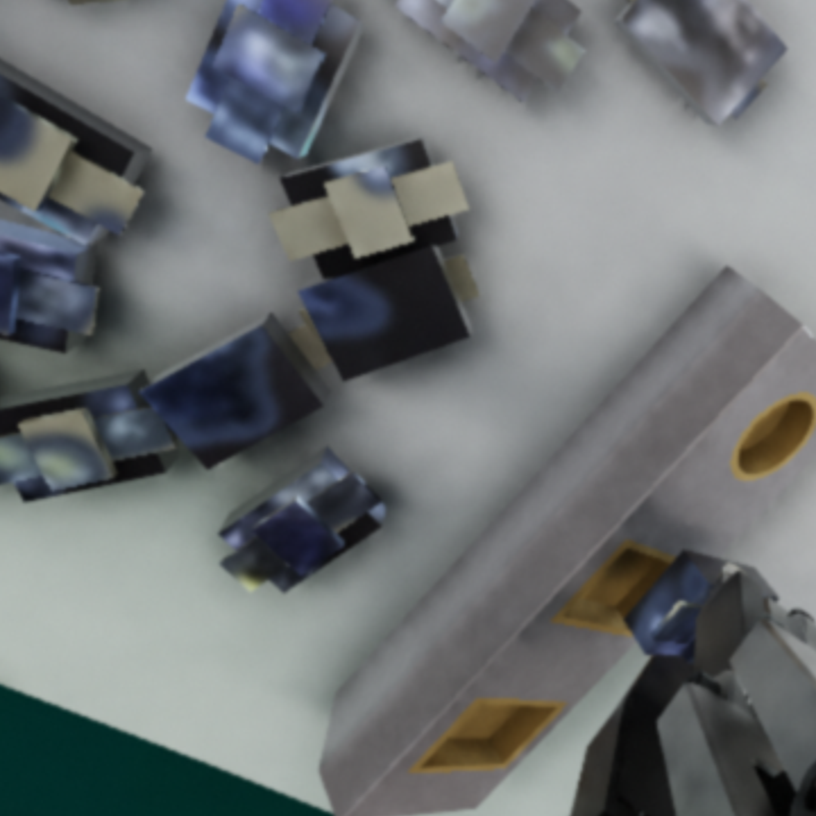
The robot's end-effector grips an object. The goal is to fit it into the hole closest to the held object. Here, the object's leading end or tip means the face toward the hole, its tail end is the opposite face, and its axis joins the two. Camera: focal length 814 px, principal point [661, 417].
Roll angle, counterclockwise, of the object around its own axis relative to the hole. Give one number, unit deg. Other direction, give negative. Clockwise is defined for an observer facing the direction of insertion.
6.6
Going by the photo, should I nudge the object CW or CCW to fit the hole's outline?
Nudge it 6.6° CW.
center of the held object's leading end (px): [692, 592]
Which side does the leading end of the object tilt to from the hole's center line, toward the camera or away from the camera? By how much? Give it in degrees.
away, 3.4°
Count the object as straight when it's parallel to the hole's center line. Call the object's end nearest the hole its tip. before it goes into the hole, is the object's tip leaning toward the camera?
no
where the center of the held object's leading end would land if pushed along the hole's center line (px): [661, 552]
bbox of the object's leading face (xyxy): [623, 549, 755, 629]
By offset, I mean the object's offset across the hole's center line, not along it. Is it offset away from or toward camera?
Toward
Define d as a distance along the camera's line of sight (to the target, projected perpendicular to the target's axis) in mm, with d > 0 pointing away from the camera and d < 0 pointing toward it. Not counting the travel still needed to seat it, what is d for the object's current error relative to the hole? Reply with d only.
-5.5
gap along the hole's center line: 11.6 mm
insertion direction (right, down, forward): [-0.55, -0.61, 0.57]
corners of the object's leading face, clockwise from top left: [683, 549], [755, 567], [699, 629], [623, 619]
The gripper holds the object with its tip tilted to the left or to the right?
The tip is tilted to the right.
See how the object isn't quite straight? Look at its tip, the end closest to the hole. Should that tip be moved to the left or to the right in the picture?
Left
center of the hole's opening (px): [629, 591]
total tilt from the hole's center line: 4.0°
